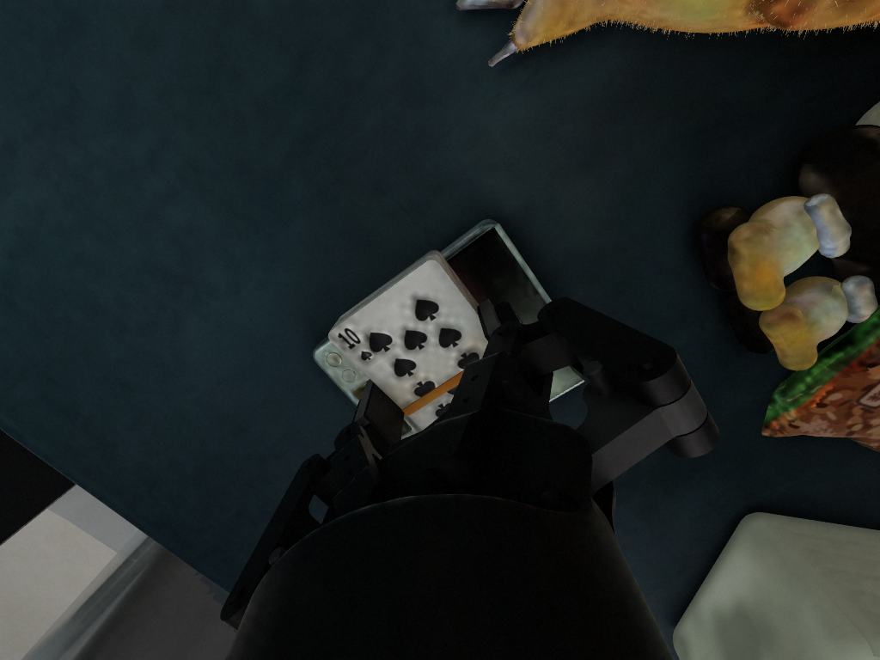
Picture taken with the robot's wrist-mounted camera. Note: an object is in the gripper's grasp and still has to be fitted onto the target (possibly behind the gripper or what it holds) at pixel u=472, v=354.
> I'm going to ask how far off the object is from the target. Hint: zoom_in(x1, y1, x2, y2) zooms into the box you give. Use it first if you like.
zoom_in(160, 140, 670, 650)
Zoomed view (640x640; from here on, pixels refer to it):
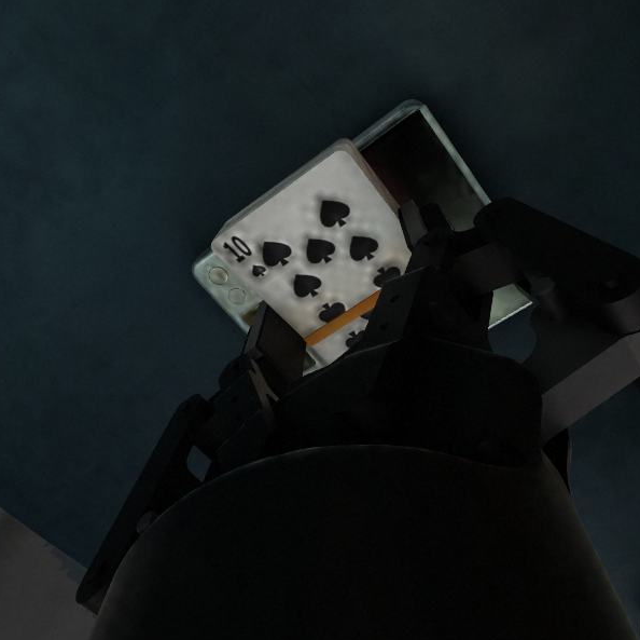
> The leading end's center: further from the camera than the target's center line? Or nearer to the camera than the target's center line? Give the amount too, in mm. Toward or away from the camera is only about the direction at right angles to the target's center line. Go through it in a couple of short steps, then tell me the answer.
Leading end at (350, 261), target at (391, 268)
Gap along the axis ≈ 16.3 mm
Pushed straight on, it lands at (351, 246)
Its miss has a component of 23.3 px nearer to the camera
Scale that way ≈ 2.15 px/mm
Offset = 23.3 / 2.15 = 10.8 mm
Final answer: nearer, 10.8 mm
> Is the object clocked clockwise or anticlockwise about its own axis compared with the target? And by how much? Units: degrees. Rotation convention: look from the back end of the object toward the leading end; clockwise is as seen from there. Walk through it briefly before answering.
Across its leading end, its midline runs from (291, 299) to (412, 220)
Matched to the target, that would run from (292, 300) to (411, 219)
So it's rolled about 1° clockwise
Final answer: clockwise, 1 degree
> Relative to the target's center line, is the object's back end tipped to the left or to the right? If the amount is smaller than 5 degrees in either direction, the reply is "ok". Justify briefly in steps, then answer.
Leading end at (350, 261)
10 mm back along its center line: (352, 275)
If it were straight, that would be at (349, 271)
The difference has a component of 3.1 px to the right
At about 2.65 px/mm, that's 3.1 / 2.65 = 1.2 mm
Its back end leans asin(1.2 / 10) = 7° that way, so its leading end points to the left
Final answer: right
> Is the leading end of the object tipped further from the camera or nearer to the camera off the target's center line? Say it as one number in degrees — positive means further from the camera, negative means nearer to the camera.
-9
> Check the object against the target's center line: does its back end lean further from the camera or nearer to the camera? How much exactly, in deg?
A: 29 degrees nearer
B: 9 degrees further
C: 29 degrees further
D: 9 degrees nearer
B
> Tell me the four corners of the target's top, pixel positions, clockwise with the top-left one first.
(232, 246), (424, 105), (548, 290), (365, 398)
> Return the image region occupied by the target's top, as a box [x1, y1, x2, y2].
[232, 105, 548, 398]
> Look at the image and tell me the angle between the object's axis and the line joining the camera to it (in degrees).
32 degrees
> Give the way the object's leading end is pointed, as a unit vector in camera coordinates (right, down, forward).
[-0.09, -0.48, 0.87]
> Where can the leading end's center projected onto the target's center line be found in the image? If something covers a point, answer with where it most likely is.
(393, 285)
